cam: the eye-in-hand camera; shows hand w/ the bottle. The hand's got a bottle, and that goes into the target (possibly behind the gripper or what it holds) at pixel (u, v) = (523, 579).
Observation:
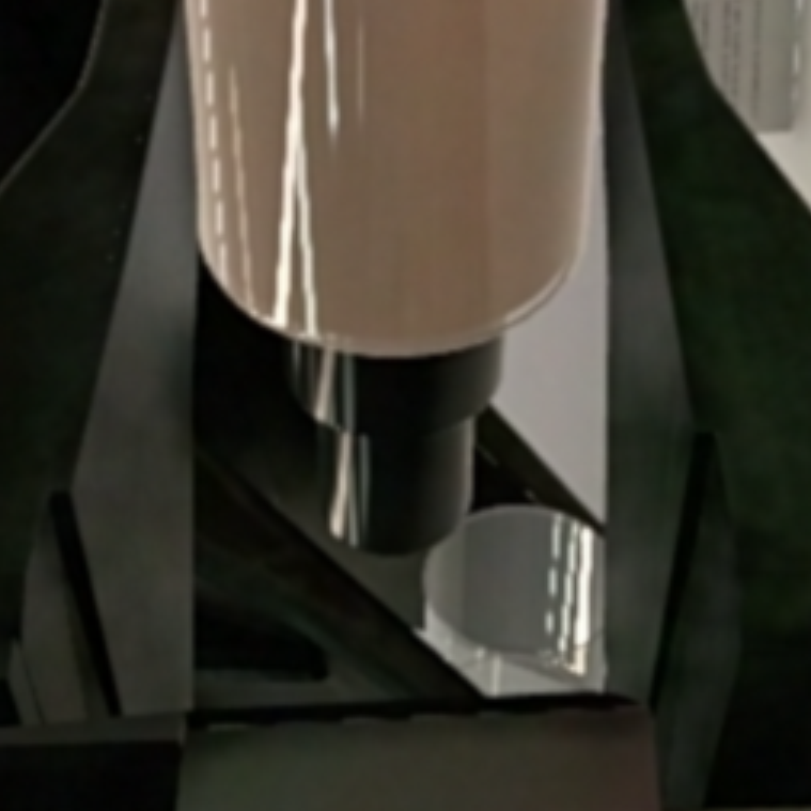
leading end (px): (394, 507)
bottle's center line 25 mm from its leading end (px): (395, 334)
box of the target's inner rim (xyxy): [428, 510, 617, 653]
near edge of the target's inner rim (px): (521, 655)
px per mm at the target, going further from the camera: 6.8
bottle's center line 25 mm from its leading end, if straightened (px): (400, 338)
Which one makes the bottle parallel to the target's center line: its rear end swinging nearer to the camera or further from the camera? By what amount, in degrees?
1° nearer
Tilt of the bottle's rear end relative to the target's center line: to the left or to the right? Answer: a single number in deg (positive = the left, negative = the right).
+1
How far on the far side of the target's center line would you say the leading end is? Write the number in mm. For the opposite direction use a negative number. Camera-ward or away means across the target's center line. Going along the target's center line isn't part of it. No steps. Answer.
-2
